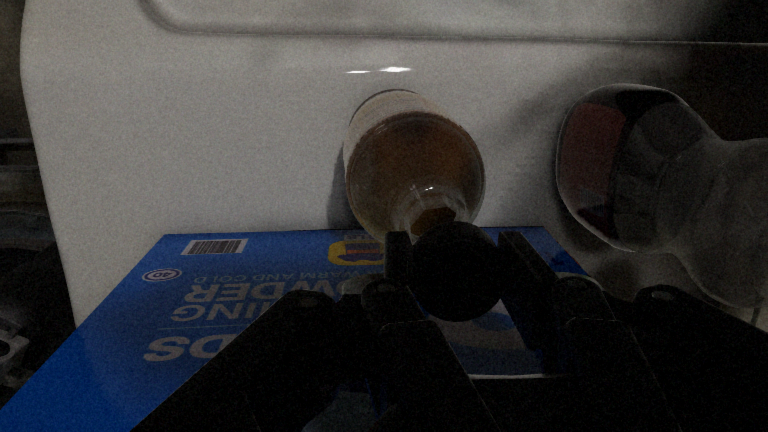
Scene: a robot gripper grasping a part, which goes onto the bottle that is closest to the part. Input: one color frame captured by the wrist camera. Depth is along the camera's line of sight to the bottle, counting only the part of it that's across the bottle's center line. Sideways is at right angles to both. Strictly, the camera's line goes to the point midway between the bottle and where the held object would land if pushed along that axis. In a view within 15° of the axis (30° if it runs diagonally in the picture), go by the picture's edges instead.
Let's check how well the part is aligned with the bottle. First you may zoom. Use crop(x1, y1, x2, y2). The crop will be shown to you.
crop(340, 180, 530, 370)
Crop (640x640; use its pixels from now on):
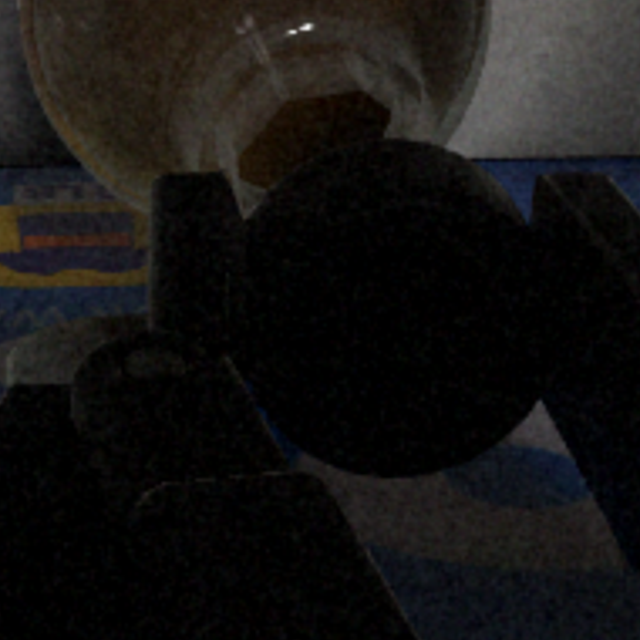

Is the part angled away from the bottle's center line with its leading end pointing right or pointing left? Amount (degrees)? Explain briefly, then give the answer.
Leading end at (380, 282)
10 mm back along its center line: (400, 327)
If it were straight, that would be at (401, 329)
The difference has a component of 0.1 px left
At about 10.96 px/mm, that's 0.1 / 10.96 = 0.0 mm
Its tail end leans asin(0.0 / 10) = 0° that way
Answer: 0 degrees

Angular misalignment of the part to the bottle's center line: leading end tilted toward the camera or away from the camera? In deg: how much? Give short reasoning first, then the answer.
Leading end at (380, 282)
10 mm back along its center line: (400, 327)
If it were straight, that would be at (401, 329)
The difference has a component of 2.6 px toward the camera
At about 9.68 px/mm, that's 2.6 / 9.68 = 0.3 mm
Its tail end leans asin(0.3 / 10) = 2° that way, so its leading end points away from the camera
Answer: Away, 2 degrees

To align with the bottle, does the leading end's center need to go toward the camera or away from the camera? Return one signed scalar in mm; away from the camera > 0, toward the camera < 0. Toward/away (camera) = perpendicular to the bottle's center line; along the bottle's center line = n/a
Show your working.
Leading end at (380, 282), bottle at (333, 183)
Gap along the axis ≈ 21.4 mm
Pushed straight on, it lands at (343, 199)
Its miss has a component of 18.4 px away from the camera
Scale that way ≈ 8.43 px/mm
Offset = 18.4 / 8.43 = 2.2 mm
Answer: -2.2

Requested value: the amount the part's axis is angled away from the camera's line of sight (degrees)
26 degrees

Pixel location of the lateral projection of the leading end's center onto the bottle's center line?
(369, 265)
